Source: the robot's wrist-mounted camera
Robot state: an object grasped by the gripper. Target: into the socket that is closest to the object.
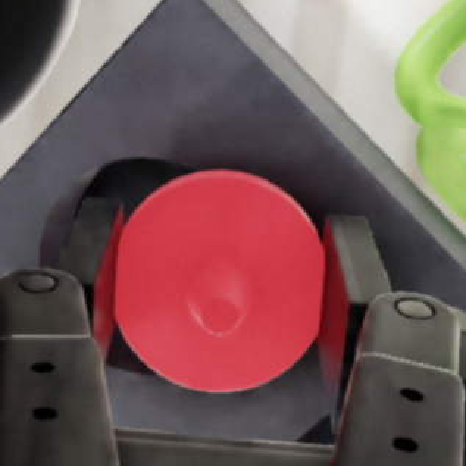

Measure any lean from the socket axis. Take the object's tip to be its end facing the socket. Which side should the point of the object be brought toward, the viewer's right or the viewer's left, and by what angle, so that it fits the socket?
The viewer's right, 10°

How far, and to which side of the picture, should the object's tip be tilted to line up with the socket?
10° to the right

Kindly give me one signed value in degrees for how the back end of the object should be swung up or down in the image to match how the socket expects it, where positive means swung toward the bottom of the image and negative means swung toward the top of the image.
+4°

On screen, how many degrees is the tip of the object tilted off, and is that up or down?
4°, down

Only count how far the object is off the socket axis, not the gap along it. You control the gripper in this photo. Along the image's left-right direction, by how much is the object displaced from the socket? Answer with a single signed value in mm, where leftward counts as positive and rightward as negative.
-15.2 mm

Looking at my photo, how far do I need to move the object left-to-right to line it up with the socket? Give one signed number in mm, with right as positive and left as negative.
-15.2 mm

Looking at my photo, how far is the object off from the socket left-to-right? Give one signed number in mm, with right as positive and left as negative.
+15.2 mm
